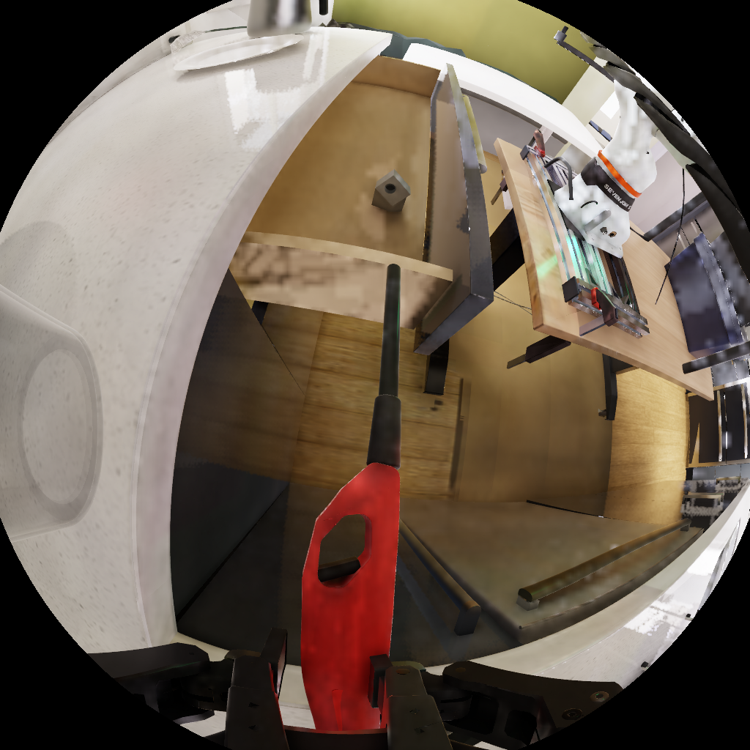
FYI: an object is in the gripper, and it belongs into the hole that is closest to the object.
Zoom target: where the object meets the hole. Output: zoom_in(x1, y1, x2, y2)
zoom_in(290, 180, 460, 350)
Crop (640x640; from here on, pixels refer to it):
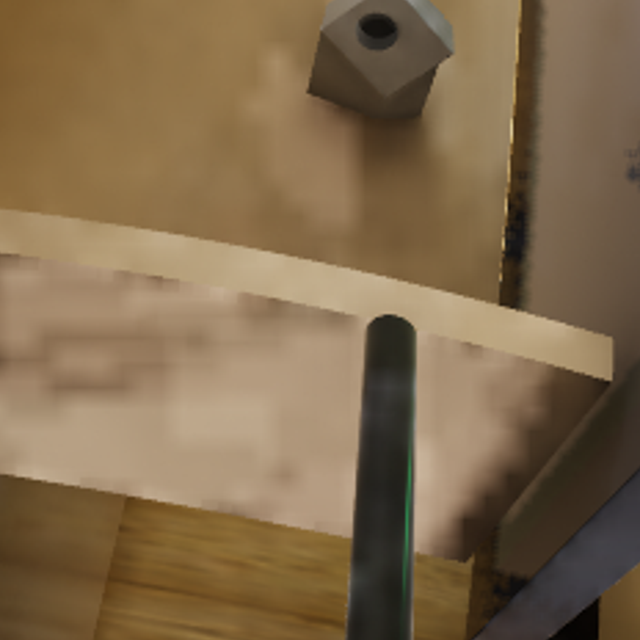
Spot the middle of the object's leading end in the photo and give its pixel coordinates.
(391, 333)
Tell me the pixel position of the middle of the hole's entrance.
(376, 32)
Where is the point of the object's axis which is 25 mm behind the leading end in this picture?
(386, 419)
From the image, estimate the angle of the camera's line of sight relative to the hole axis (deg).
20
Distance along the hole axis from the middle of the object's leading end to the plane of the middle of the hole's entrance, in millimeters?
Unclear from this far: about 143 to 180 mm. A closer look would settle it.
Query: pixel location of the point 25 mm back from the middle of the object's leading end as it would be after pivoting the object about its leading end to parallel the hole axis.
(385, 417)
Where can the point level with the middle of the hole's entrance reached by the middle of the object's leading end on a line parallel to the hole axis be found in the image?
(408, 31)
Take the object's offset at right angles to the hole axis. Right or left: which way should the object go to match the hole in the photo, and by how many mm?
Left, 10.0 mm
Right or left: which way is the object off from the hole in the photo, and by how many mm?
Right, 10.0 mm
